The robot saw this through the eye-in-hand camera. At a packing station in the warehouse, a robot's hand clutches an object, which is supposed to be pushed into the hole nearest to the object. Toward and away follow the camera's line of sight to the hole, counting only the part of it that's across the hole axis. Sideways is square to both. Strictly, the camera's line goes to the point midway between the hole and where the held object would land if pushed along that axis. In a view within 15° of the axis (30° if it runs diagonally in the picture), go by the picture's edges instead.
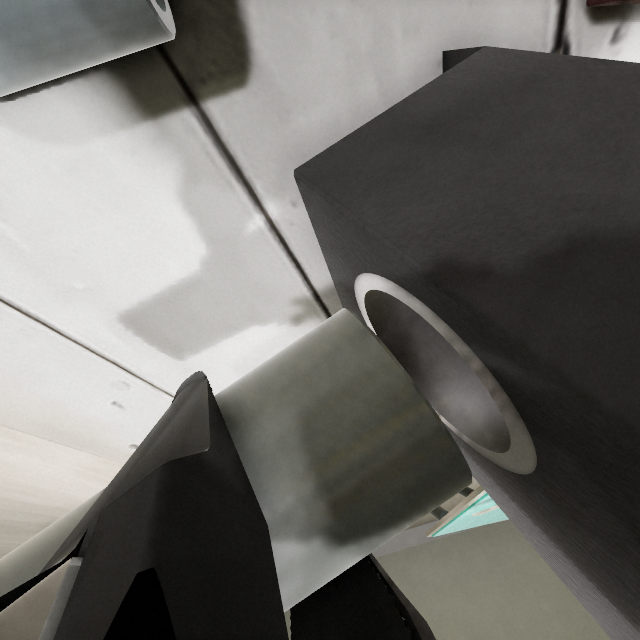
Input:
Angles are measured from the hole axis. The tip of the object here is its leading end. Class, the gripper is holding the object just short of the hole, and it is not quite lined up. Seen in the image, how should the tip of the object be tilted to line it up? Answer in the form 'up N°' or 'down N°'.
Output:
up 2°

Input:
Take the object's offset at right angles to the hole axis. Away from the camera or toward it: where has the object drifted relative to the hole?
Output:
Toward it

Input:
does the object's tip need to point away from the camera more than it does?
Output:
yes

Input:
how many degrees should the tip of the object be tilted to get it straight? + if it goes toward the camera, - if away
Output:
-3°
